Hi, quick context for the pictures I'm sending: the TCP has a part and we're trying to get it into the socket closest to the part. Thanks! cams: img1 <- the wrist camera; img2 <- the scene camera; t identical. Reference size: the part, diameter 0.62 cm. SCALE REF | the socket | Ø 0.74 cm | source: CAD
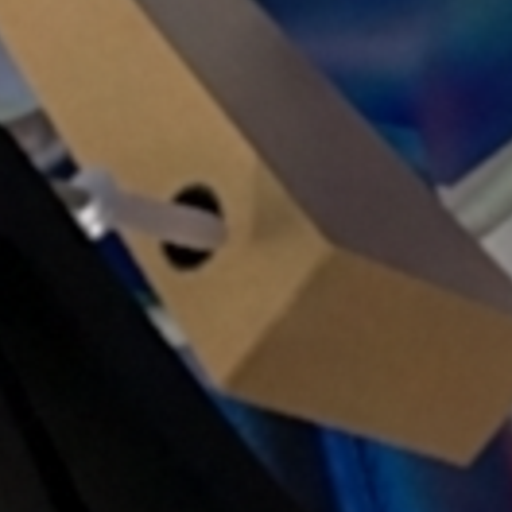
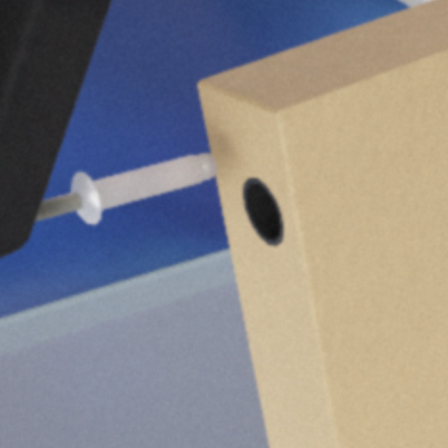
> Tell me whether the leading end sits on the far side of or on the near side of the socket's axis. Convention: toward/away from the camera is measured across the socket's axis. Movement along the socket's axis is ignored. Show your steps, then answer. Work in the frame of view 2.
View 2: leading end at (215, 163), socket at (263, 212)
View 1: leading end at (221, 235), socket at (190, 227)
Let g be the gap along the axis, d the offset away from view 2's camera, and s the offset downward in view 2
s ≈ -7.3 mm
In view 2 it looks 3.1 mm out along the axis: 0.89 g + 0.45 d + 0.01 s = 3.1
In view 1 it looks -0.3 mm across the axis (down is positive): -1.0 d - 0.05 s = -0.3
Solving: g = 3.2 mm, d = 0.7 mm
=> Far side

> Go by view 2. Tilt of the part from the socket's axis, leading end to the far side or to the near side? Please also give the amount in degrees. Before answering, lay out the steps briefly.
Leading end at (215, 163)
20 mm back along its center line: (66, 203)
If it were straight, that would be at (67, 219)
The difference has a component of 4.5 px to the near side
At about 3.19 px/mm, that's 4.5 / 3.19 = 1.4 mm
Its back end leans asin(1.4 / 20) = 4° that way, so its leading end points to the far side
=> Far side, 4°

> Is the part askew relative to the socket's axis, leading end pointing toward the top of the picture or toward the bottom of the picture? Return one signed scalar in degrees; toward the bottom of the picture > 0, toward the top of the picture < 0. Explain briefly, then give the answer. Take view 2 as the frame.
Leading end at (215, 163)
20 mm back along its center line: (66, 203)
If it were straight, that would be at (67, 219)
The difference has a component of 14.6 px toward the top of the picture
At about 9.01 px/mm, that's 14.6 / 9.01 = 1.6 mm
Its back end leans asin(1.6 / 20) = 5° that way, so its leading end points toward the bottom of the picture
=> 5
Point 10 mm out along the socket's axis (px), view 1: (119, 200)
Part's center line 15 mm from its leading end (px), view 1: (111, 207)
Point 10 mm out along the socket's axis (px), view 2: (193, 239)
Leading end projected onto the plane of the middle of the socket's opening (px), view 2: (237, 155)
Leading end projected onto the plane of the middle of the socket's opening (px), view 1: (243, 243)
